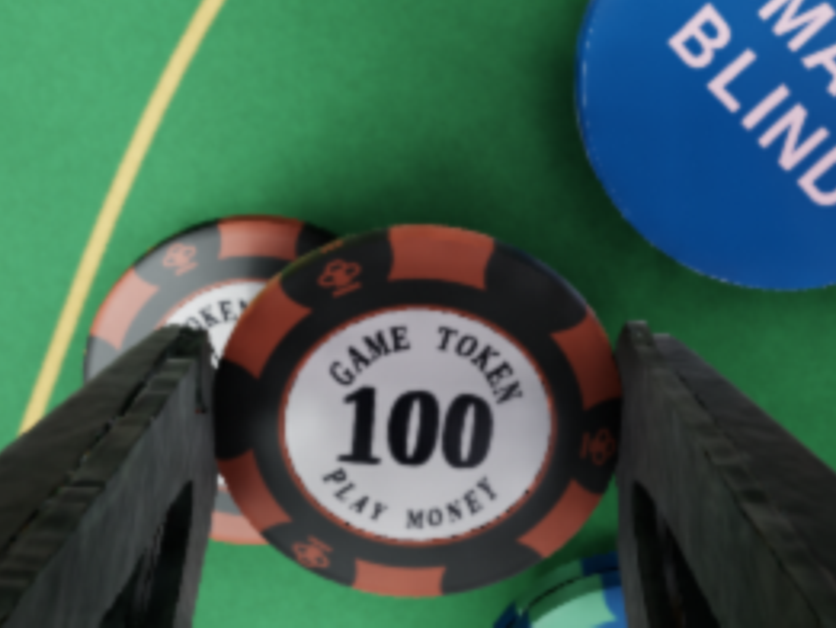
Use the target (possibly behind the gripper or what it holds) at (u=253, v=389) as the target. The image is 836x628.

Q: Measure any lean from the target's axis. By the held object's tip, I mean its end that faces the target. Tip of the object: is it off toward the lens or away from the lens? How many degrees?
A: Toward the lens, 6.3°
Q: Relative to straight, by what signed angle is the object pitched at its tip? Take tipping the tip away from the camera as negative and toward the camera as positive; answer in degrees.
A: +6.3°
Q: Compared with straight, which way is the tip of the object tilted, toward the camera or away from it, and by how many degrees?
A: Toward the camera, 6.3°
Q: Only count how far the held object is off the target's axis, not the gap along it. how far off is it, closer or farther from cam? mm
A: closer, 10 mm
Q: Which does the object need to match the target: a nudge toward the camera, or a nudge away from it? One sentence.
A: It needs a nudge away from the camera.
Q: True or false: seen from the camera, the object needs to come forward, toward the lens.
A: False
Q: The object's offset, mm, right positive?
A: 18 mm
